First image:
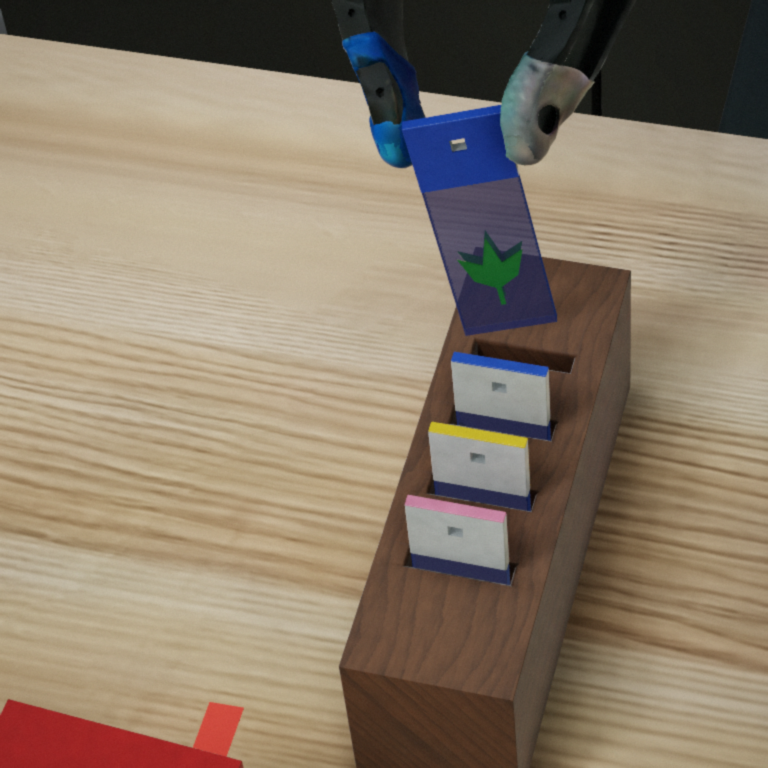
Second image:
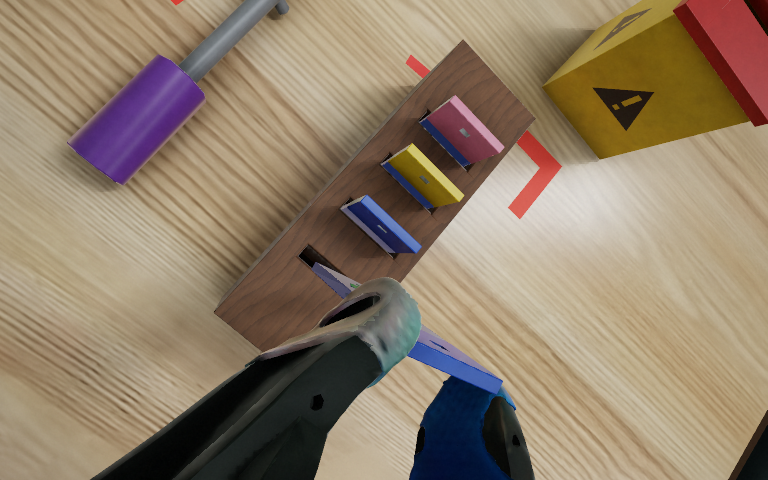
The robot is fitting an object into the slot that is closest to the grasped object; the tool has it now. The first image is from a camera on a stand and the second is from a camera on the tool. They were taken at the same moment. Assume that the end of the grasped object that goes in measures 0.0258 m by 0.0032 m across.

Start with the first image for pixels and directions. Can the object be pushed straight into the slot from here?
Not yet. Tilt the object's back end 9.3 degrees right and 6.4 degrees closer to the camera, pivoting on its leading end. Twist it 14.8 degrees clockwise, as seen from its back end. Shift the object 3 mm right. Then slide it straight in.
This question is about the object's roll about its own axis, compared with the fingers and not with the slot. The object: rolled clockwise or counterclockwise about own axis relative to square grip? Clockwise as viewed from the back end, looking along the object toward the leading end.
counterclockwise
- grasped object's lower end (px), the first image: [511, 325]
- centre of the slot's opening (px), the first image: [523, 355]
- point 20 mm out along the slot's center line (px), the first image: [521, 309]
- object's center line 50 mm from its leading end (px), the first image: [472, 191]
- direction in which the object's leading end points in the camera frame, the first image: [0.24, 0.68, 0.69]
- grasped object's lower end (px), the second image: [345, 281]
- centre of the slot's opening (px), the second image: [331, 275]
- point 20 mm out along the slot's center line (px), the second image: [341, 278]
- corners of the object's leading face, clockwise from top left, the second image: [315, 261], [376, 291], [372, 299], [310, 269]
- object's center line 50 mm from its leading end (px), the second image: [402, 326]
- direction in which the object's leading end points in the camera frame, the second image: [-0.37, -0.15, 0.92]
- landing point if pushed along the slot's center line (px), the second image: [337, 278]
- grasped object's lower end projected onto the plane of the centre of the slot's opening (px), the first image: [512, 355]
